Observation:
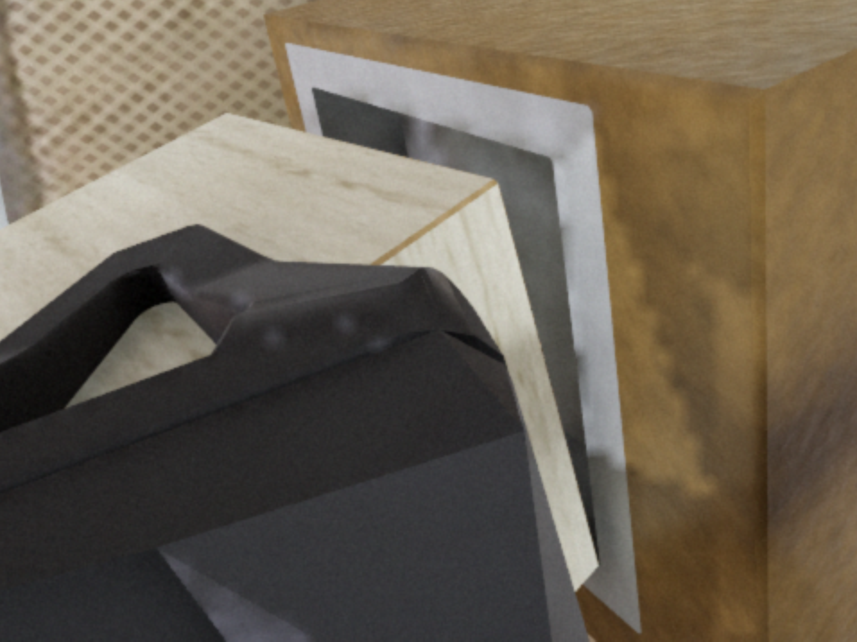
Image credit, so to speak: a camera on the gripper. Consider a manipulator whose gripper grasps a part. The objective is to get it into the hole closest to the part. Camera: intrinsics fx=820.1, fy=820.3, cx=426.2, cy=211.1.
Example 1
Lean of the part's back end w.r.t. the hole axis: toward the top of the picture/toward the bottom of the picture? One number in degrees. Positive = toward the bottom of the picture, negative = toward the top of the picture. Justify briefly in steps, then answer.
Leading end at [401, 321]
10 mm back along its center line: [363, 350]
If it were straight, that would be at [358, 342]
The difference has a component of 8.8 px toward the bottom of the picture
At about 5.13 px/mm, that's 8.8 / 5.13 = 1.7 mm
Its back end leans asin(1.7 / 10) = 10° that way, so its leading end points toward the top of the picture
Answer: 10
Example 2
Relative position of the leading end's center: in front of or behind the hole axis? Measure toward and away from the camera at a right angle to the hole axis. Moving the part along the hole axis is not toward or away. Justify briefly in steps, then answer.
Leading end at [401, 321], hole at [441, 303]
Gap along the axis ≈ 12.9 mm
Pushed straight in, it lands at [452, 296]
Its miss has a component of 13.2 px toward the viewer
Scale that way ≈ 2.02 px/mm
Offset = 13.2 / 2.02 = 6.5 mm
Answer: In front
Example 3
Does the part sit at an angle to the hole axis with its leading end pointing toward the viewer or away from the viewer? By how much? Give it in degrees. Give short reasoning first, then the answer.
If it were straight, the part would be seen about 68° from end-on
It's seen about 67° from end-on
Its back end leans 68 - 67 = 1° toward the viewer, so its leading end points away from the viewer
Answer: Away, 1°
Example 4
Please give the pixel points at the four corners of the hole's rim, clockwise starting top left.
[311, 86], [552, 158], [600, 567], [380, 383]
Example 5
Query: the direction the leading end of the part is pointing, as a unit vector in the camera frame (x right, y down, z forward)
[0.72, -0.49, 0.48]
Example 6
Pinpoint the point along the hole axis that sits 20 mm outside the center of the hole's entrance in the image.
[362, 342]
